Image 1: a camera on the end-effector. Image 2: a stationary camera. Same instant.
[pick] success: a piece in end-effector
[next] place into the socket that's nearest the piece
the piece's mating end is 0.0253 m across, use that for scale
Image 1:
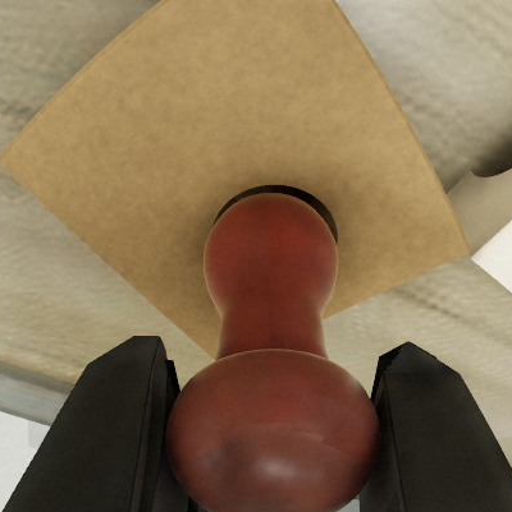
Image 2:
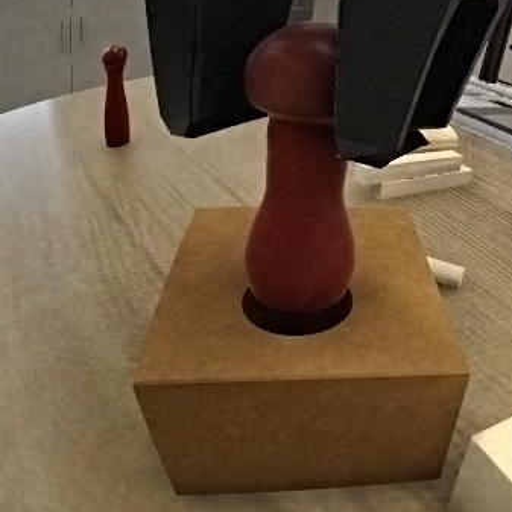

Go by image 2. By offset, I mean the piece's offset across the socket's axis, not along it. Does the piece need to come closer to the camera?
Yes.
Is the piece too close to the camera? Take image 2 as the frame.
No.
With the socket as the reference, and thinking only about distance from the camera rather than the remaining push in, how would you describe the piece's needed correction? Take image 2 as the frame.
Closer to the camera
